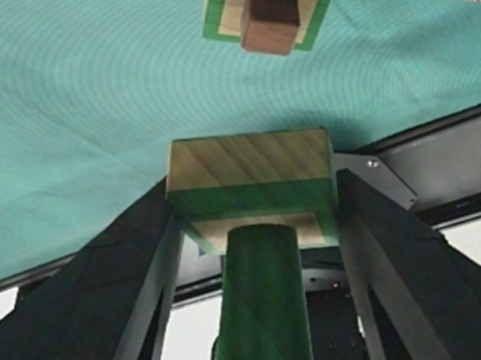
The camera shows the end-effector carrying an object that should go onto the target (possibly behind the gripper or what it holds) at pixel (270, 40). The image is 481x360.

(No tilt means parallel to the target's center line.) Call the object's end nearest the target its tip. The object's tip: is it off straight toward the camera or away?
Toward, by 11°.
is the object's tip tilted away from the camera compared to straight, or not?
no
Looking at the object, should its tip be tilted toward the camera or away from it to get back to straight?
away
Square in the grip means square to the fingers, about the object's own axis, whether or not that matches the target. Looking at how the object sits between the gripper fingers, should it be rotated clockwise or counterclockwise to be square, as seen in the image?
Clockwise
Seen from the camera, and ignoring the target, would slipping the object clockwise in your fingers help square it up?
Yes
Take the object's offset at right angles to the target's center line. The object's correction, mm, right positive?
3.1 mm
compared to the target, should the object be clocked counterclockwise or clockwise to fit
clockwise
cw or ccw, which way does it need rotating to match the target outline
cw
